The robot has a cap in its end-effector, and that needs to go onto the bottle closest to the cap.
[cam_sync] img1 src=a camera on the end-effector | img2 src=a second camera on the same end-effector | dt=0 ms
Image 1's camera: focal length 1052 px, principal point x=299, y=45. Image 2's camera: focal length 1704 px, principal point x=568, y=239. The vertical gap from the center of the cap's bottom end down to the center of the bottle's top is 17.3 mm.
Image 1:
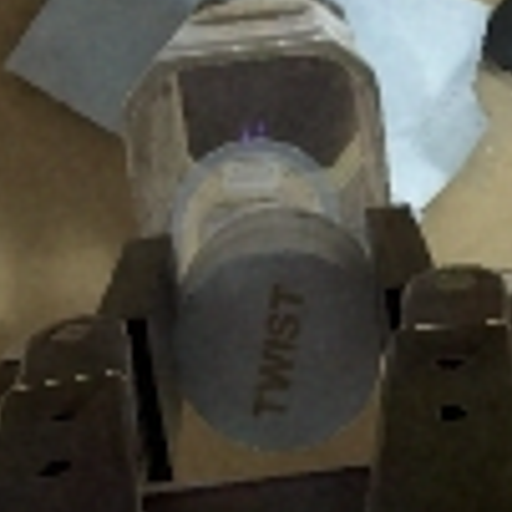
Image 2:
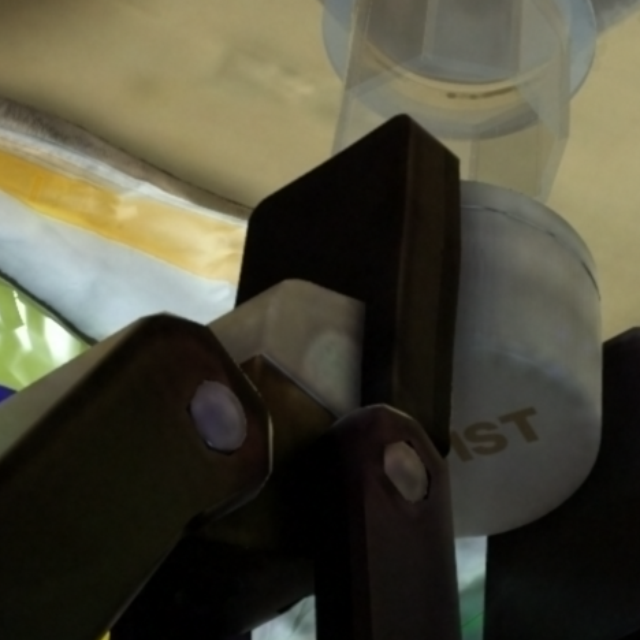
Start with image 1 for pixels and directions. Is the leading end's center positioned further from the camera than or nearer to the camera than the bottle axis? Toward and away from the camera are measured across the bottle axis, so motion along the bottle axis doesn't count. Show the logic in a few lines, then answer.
Image 1: leading end at x=280, y=305, bottle at x=251, y=257
Image 2: leading end at x=448, y=294, bottle at x=447, y=148
Let g be the gap along the axis, d the offset away from image 1's camera, and s the offset to the right in image 1
s ≈ 5.1 mm
In image 1 it looks 7.2 mm out along the axis: 0.33 g + 0.94 d - 0.04 s = 7.2
In image 2 it looks 15.4 mm out along the axis: 0.66 g + 0.43 d + 0.61 s = 15.4
Solving: g = 17.5 mm, d = 1.7 mm
Final answer: Further
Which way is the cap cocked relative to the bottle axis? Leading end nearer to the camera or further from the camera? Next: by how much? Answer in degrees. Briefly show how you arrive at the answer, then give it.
If it were straight, the cap would be seen about 22° from end-on
It's seen about 18° from end-on
Its tail end leans 22 - 18 = 4° nearer to the camera, so its leading end points further from the camera
Final answer: Further, 4°
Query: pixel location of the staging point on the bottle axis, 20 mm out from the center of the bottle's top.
x=248, y=300
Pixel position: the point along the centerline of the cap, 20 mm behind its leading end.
x=280, y=349
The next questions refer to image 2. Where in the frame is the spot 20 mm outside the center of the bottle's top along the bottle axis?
x=435, y=277
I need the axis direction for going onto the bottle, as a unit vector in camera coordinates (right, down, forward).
[0.01, -0.70, 0.71]
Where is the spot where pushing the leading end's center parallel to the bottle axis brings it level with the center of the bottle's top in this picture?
x=457, y=183
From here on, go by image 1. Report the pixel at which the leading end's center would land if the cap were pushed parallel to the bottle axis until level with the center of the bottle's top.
x=280, y=267
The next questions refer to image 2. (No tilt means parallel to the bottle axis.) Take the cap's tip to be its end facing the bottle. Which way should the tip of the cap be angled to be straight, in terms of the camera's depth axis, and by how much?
Toward the camera, 3°
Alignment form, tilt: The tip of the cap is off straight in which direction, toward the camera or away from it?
The tip is off straight by 3° away from the camera.
